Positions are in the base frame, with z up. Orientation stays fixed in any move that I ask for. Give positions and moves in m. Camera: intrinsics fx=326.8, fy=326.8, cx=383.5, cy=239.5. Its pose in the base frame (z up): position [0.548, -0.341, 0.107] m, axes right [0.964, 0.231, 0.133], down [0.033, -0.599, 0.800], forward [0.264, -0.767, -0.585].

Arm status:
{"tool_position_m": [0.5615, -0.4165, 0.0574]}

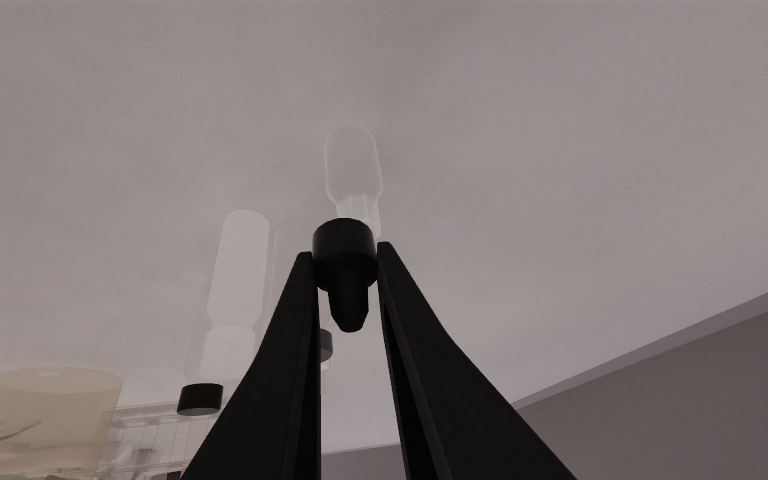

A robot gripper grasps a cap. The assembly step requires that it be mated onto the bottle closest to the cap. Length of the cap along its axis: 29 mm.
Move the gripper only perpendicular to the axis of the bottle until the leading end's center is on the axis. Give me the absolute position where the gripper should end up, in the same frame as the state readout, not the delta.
[0.5671, -0.4177, 0.0574]
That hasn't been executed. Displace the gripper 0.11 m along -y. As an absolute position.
[0.5615, -0.5265, 0.0574]
